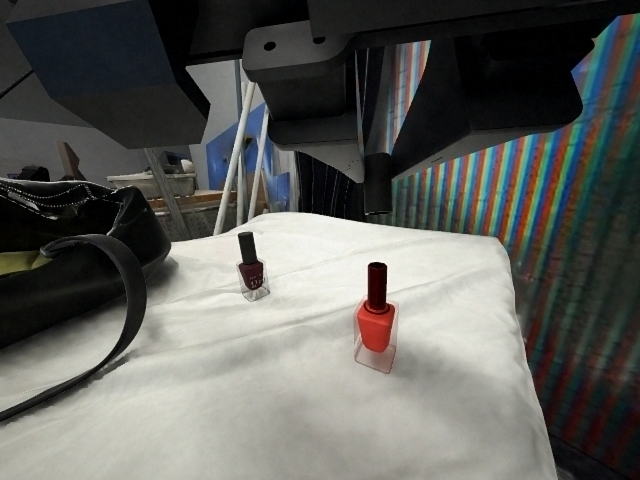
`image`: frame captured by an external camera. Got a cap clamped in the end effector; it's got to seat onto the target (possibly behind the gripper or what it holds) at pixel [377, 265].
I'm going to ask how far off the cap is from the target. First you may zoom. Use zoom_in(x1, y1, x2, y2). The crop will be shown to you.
zoom_in(280, 120, 480, 320)
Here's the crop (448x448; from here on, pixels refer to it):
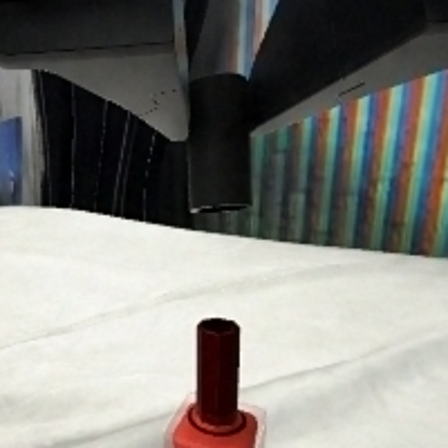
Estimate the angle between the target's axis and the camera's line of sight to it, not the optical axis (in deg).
65 degrees
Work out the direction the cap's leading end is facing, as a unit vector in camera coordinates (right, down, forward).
[0.04, 1.00, 0.00]
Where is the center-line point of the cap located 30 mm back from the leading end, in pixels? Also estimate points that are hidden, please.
(216, 100)
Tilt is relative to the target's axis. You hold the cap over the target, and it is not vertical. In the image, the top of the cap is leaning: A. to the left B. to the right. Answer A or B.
A
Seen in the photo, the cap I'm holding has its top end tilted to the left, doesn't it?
Yes
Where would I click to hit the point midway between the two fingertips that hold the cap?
(208, 127)
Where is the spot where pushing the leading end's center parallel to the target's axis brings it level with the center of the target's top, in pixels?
(218, 325)
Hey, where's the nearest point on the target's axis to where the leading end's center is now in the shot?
(220, 209)
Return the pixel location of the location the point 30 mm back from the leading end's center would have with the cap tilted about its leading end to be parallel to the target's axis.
(223, 93)
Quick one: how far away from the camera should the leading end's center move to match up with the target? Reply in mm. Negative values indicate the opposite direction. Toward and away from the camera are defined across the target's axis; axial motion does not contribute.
-0.6
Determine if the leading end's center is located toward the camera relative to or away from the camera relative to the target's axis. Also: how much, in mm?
Away, 0.6 mm
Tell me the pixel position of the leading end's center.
(220, 209)
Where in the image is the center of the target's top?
(218, 326)
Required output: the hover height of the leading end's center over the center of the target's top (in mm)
35.1 mm
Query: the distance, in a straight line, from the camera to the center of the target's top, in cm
14.4 cm
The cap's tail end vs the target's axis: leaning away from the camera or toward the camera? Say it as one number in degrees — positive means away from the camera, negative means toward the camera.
17
